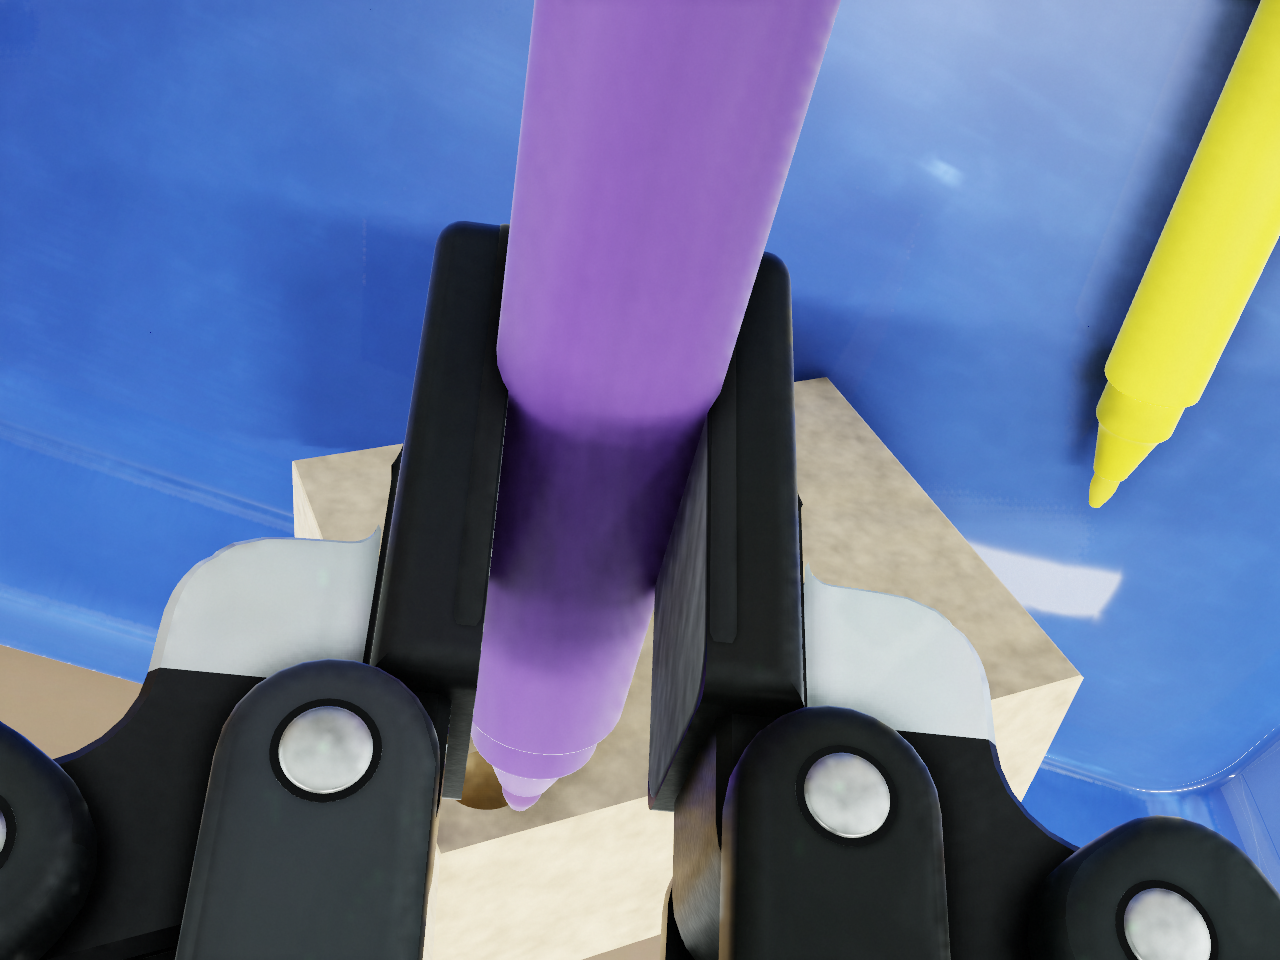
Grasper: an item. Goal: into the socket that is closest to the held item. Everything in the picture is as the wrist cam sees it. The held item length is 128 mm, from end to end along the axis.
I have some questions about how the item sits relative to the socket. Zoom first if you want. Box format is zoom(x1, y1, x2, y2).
zoom(310, 470, 800, 960)
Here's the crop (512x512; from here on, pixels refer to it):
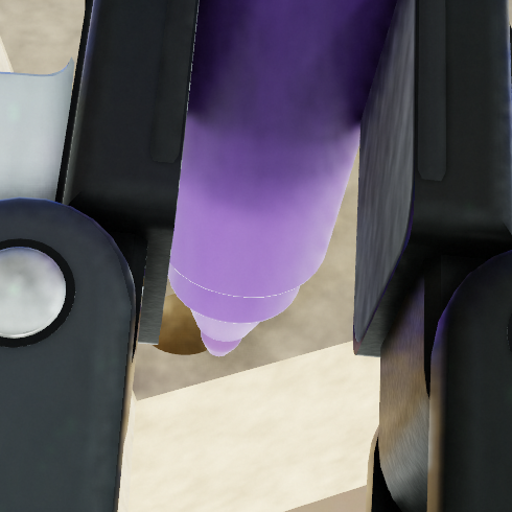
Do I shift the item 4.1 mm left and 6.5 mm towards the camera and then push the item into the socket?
No. That move goes the wrong way. Tilt the item's rear end 12° away from the camera, pivoting on its leading end. Shift the item 4.1 mm left and 6.5 mm away from the camera. Then slide it straight in.
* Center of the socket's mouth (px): (182, 324)
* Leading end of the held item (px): (217, 350)
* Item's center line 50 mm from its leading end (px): (272, 83)
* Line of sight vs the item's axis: 25°
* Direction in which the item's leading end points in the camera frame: [-0.16, 0.61, 0.78]
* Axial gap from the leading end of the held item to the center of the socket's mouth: 4.6 mm
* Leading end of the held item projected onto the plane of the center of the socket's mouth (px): (214, 376)
